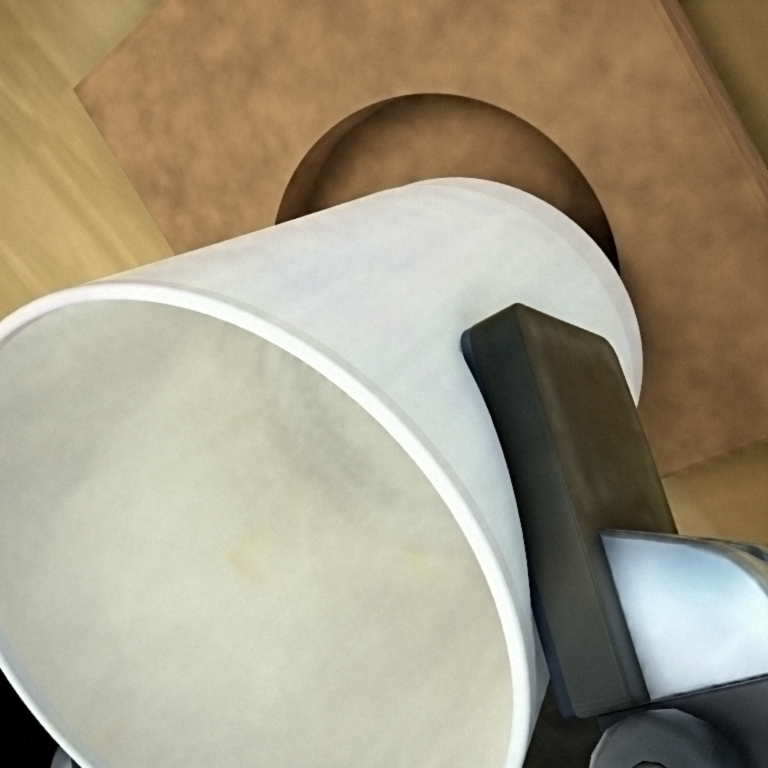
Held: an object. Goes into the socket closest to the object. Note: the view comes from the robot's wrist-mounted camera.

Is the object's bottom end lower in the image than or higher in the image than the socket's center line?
Lower

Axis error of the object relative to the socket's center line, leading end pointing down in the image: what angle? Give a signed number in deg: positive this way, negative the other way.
-1

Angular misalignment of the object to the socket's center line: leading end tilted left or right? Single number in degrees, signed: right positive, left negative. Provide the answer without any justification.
1

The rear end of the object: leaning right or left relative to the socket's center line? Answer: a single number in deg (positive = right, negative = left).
-1

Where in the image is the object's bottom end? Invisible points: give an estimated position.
(465, 352)

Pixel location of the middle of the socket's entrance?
(432, 287)

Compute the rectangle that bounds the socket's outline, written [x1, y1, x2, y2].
[272, 93, 621, 455]

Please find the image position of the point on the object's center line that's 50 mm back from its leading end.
(340, 474)

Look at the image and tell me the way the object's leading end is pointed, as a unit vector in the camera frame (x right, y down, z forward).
[0.42, -0.36, 0.83]

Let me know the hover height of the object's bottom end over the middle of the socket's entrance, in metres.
0.0033 m

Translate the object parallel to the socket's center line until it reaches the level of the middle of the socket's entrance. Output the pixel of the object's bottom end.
(471, 346)

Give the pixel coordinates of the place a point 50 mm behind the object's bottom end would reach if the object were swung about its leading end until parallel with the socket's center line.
(344, 470)

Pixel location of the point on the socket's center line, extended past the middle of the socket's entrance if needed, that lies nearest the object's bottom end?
(425, 292)
